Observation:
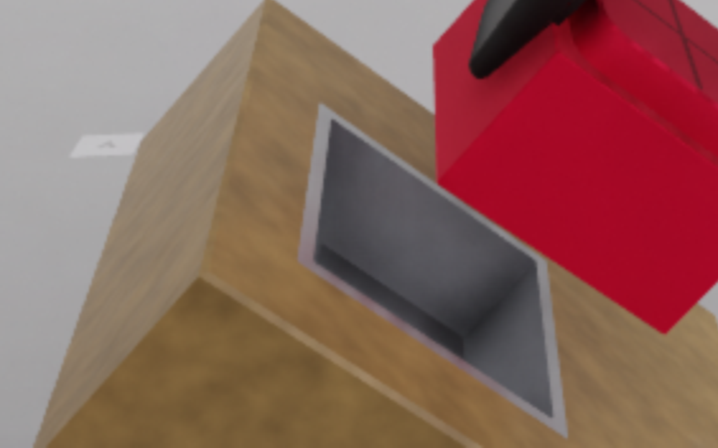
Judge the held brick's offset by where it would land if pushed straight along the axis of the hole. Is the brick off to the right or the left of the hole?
It's off to the right.

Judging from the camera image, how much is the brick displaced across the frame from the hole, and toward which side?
3 mm toward the right

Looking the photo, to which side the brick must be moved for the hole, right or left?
Left

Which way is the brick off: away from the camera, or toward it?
away

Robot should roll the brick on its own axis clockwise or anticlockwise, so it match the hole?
clockwise

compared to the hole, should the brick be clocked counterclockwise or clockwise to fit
clockwise
